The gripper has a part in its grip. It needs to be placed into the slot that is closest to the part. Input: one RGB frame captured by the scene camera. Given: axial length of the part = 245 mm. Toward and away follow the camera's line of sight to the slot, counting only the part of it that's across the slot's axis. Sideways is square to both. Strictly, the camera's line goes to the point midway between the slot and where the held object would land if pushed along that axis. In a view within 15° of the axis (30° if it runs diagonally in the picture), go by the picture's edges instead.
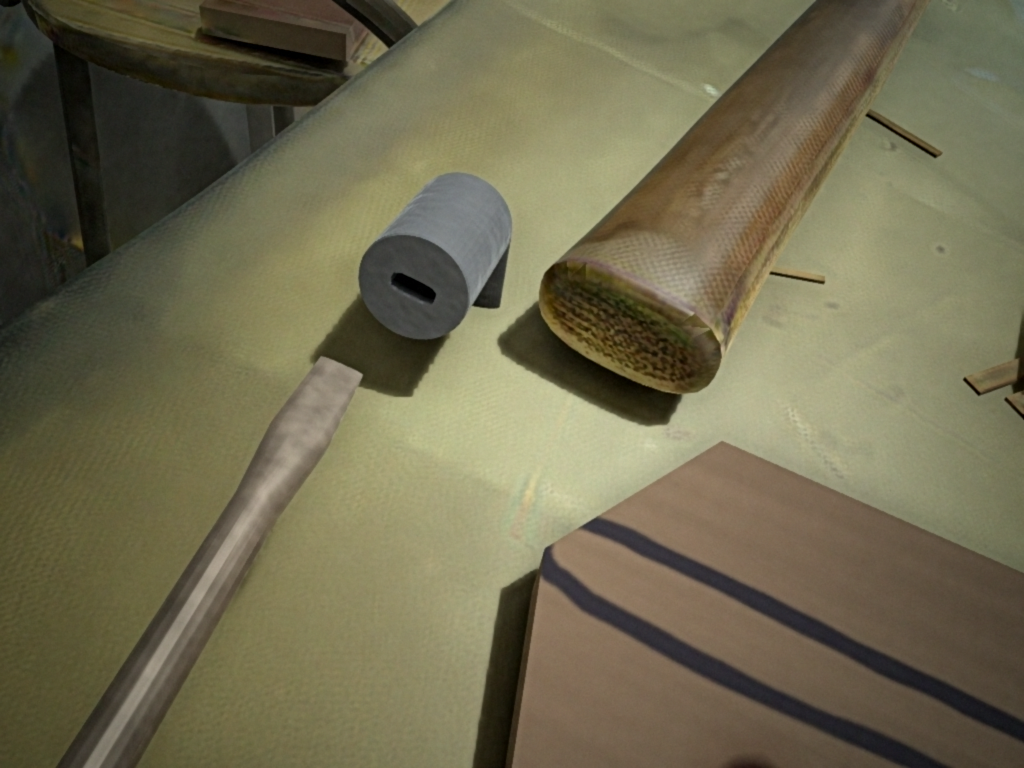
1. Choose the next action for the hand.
Swing the part's back end 4° to the left and 3° further from the camera, pivoting on its leading end. Shift the part 1.5 mm to the right and 2.2 mm further from the camera. Then push it straight in.
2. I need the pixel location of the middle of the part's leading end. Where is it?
x=341, y=367
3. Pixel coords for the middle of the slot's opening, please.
x=412, y=288
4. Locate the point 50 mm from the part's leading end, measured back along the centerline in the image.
x=188, y=616
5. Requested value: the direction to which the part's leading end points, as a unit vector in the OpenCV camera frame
[0.17, -0.53, 0.83]
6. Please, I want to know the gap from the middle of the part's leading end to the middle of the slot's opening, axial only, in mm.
32.0 mm
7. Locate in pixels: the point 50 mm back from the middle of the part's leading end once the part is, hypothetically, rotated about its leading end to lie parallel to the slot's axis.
x=154, y=610
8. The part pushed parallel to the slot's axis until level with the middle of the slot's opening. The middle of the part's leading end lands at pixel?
x=412, y=275
